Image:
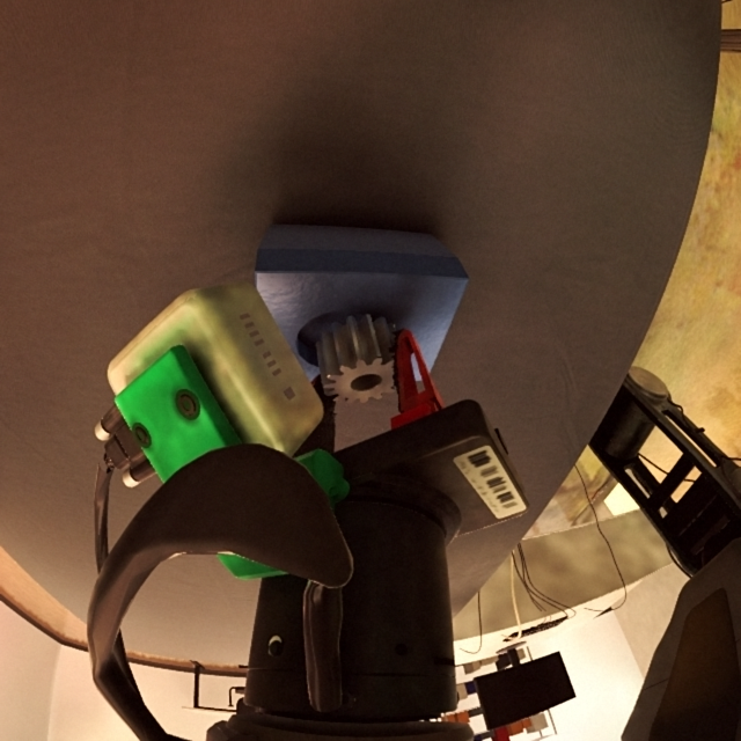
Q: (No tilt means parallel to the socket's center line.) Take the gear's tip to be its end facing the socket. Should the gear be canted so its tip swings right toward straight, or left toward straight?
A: Right
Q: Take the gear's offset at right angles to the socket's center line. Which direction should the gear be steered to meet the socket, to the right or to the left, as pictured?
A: It should be steered to the left.
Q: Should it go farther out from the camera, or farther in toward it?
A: Farther out from the camera, 3.2 mm.
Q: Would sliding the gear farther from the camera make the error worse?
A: No
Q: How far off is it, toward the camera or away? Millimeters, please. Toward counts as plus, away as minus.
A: +3.2 mm
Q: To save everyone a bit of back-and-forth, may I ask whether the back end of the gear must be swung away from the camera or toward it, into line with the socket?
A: Toward
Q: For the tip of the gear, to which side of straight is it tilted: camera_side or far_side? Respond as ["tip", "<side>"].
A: ["tip", "camera_side"]
